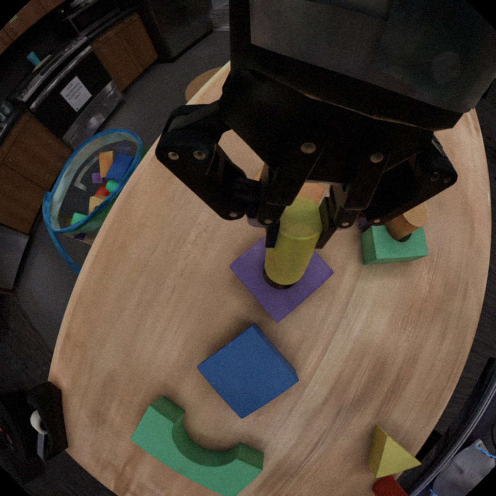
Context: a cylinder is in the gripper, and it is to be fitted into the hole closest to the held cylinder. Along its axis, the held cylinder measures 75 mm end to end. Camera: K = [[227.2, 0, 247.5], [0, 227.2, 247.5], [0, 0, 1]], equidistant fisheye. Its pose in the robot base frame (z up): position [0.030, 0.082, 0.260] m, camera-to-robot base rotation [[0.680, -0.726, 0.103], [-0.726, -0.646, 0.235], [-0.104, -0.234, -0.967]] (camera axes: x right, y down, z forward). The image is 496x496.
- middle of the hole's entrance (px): (281, 269)
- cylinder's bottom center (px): (284, 266)
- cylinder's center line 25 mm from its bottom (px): (288, 252)
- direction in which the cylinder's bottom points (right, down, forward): [0.01, 0.52, 0.85]
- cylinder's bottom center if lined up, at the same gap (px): (282, 267)
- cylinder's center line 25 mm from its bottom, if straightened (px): (286, 261)
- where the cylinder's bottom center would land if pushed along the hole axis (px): (284, 267)
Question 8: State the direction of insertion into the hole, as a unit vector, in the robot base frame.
[0.00, 0.00, -1.00]
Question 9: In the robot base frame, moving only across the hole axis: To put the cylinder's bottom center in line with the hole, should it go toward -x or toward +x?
-x
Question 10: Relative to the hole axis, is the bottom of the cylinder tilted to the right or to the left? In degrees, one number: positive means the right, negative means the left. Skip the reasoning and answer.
-5.0
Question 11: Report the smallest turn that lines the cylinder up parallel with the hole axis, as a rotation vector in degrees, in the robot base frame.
[8, -17, 0]
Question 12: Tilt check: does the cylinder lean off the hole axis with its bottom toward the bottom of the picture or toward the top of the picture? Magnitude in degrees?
down, 17.8°
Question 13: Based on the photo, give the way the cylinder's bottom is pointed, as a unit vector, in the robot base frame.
[-0.28, -0.15, -0.95]
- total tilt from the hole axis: 18.6°
